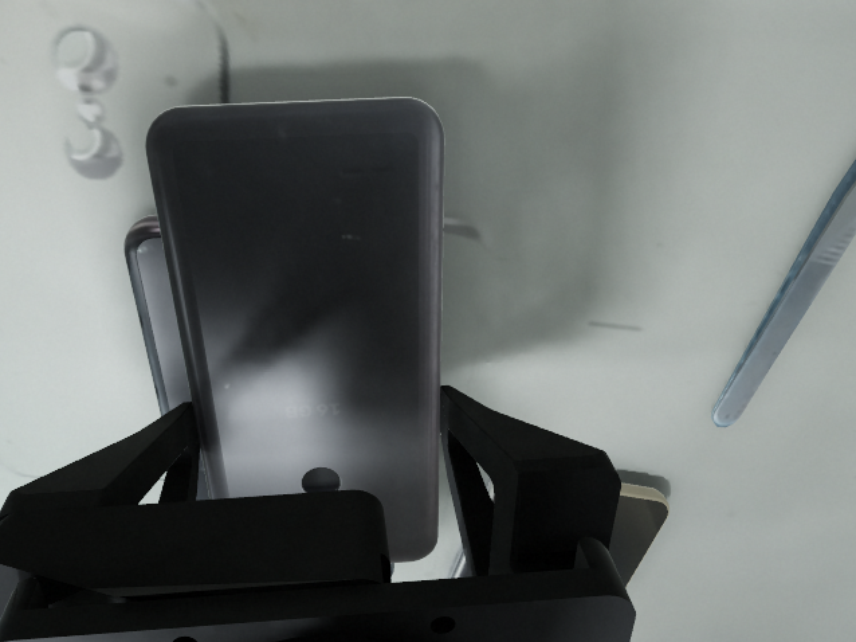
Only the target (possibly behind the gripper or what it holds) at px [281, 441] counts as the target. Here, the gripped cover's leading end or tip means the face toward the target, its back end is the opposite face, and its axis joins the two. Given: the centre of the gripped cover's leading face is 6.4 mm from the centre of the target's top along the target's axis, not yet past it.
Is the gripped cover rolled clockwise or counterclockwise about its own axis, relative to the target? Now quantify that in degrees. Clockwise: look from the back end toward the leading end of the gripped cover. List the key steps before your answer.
Across its leading end, its midline runs from (188, 379) to (440, 363)
Matched to the target, that would run from (187, 379) to (440, 364)
So it's rolled about 0°
=> 0 degrees
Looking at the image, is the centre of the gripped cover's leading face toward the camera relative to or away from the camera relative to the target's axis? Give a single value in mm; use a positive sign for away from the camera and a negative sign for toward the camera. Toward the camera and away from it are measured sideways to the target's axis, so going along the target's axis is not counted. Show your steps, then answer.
Leading end at (315, 371), target at (281, 441)
Gap along the axis ≈ 6.4 mm
Pushed straight on, it lands at (314, 359)
Its miss has a component of 81.3 px toward the camera
Scale that way ≈ 2.72 px/mm
Offset = 81.3 / 2.72 = 29.9 mm
=> -29.9
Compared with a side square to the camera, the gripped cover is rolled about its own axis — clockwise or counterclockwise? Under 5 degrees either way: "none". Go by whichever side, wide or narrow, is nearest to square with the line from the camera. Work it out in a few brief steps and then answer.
Across its leading end, its midline runs from (188, 379) to (440, 363)
Square to the camera, that would run from (187, 373) to (440, 369)
So it's rolled about 3° counterclockwise
=> none
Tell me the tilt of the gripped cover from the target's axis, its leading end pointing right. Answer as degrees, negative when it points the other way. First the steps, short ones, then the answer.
Leading end at (315, 371)
10 mm back along its center line: (315, 389)
If it were straight, that would be at (316, 391)
The difference has a component of 0.7 px left
At about 3.69 px/mm, that's 0.7 / 3.69 = 0.2 mm
Its back end leans asin(0.2 / 10) = 1° that way, so its leading end points right
=> 1
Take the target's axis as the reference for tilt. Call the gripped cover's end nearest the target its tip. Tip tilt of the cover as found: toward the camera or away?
As found, the tip is tilted 4° away from the camera.
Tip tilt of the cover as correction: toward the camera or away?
As correction, the tip should be tilted 4° toward the camera.
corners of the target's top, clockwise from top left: (117, 228), (391, 213), (394, 587), (202, 604)
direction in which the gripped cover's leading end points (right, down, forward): [-0.07, -0.50, 0.86]
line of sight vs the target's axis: 38 degrees
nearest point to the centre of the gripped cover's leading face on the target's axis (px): (281, 454)
